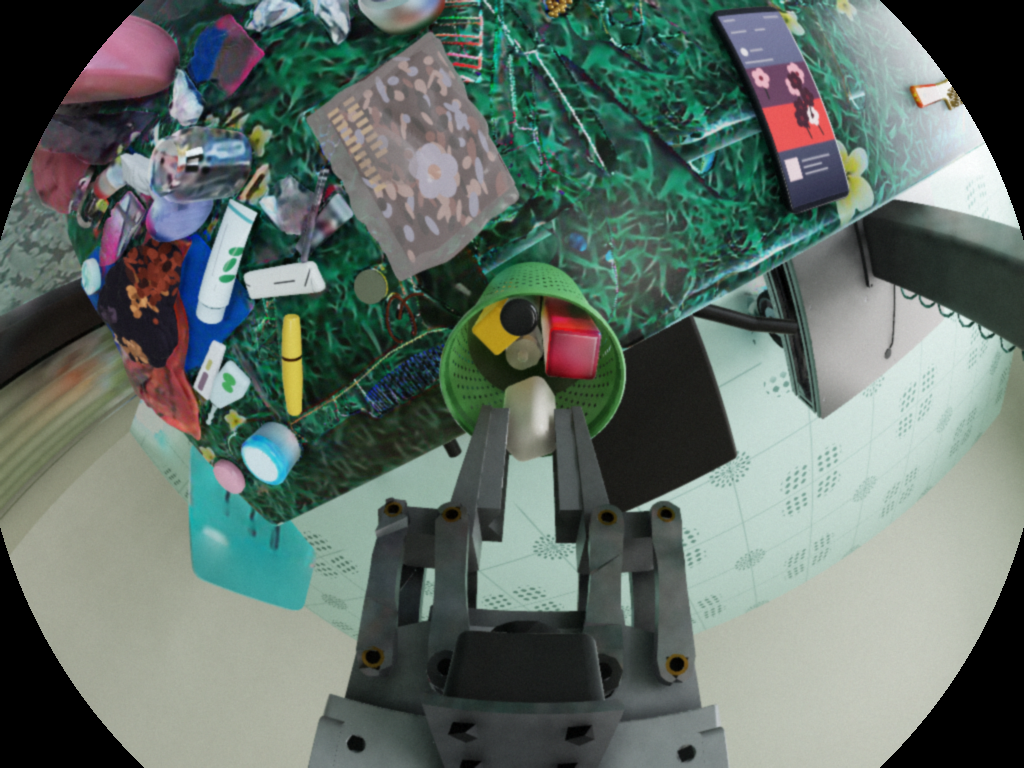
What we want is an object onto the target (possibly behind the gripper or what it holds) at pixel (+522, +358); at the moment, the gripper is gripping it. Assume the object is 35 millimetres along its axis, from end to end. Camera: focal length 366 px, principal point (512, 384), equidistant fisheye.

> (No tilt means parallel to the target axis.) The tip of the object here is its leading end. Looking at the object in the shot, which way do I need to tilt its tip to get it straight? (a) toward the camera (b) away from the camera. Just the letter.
b

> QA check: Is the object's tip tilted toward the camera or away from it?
The tip is tilted 12.7° toward the camera.

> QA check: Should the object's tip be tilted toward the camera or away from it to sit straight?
The tip should be tilted 12.7° away from the camera.

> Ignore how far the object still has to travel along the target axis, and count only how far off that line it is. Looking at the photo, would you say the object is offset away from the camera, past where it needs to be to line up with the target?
Yes

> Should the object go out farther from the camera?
No

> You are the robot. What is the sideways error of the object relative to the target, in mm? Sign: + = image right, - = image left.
+4.7 mm

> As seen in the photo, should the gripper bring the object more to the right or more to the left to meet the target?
It should bring it more to the left.
